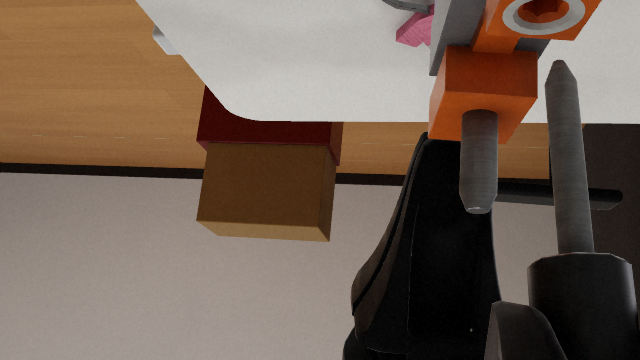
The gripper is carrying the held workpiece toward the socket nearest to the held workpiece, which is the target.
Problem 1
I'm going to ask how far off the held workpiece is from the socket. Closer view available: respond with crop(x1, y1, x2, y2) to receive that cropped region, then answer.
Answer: crop(320, 0, 640, 320)
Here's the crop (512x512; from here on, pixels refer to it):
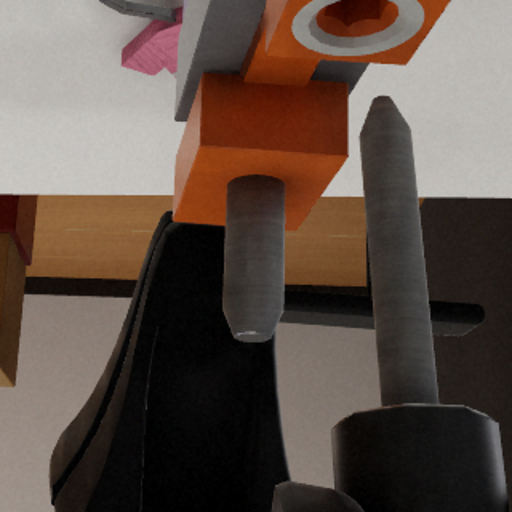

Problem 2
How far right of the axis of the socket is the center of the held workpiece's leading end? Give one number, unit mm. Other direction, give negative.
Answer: +2.7

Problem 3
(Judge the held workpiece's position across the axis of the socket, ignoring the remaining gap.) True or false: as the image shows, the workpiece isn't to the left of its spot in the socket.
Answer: True

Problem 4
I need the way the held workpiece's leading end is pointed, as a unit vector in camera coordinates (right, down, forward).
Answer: [0.04, -0.95, 0.32]

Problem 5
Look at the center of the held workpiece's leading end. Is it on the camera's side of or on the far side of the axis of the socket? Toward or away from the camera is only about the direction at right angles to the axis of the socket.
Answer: Far side

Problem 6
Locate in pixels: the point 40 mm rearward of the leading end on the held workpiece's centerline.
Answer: (411, 417)

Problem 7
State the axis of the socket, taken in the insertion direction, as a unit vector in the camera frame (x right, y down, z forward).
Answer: [0.10, -0.95, 0.30]

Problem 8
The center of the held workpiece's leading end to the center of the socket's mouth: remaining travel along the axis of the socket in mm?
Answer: 6.3 mm

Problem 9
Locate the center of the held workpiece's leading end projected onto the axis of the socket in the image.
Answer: (357, 70)

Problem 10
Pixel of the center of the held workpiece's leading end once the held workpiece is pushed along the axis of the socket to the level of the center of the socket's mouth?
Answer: (380, 52)

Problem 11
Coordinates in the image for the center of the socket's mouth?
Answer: (356, 23)

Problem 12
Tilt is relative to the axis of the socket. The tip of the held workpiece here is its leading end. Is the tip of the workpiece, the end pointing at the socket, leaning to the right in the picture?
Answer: No

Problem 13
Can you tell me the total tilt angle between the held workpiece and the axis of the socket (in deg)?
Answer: 4 degrees
